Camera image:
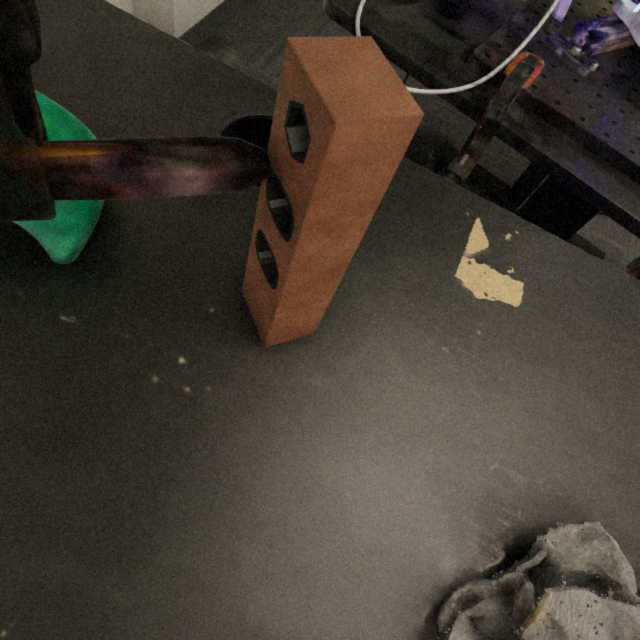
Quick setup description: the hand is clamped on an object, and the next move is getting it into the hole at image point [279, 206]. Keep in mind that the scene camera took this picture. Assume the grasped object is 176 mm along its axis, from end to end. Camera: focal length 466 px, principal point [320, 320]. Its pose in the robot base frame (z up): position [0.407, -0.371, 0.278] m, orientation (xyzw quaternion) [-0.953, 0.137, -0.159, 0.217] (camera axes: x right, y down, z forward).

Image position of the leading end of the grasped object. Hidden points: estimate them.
[266, 163]
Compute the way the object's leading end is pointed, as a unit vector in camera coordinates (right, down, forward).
[0.92, -0.14, 0.36]
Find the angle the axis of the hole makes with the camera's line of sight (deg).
69
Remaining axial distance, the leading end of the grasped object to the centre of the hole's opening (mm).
2 mm
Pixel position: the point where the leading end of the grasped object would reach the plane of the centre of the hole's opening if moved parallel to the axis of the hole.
[272, 162]
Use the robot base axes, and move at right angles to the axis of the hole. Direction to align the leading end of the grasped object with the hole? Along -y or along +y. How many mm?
13 mm -y
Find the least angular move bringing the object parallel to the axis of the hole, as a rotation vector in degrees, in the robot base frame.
[0, -1, 6]
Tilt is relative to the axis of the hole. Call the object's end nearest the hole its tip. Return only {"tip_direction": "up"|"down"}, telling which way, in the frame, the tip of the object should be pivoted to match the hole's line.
{"tip_direction": "up"}
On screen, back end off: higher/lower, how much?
Higher, 6°
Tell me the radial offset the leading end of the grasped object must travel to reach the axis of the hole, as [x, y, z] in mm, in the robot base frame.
[0.8, -13.0, -11.0]
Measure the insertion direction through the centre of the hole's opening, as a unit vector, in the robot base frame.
[1.00, 0.06, 0.00]
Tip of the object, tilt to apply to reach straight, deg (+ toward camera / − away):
-3°
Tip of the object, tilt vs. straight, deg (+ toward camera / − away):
3°
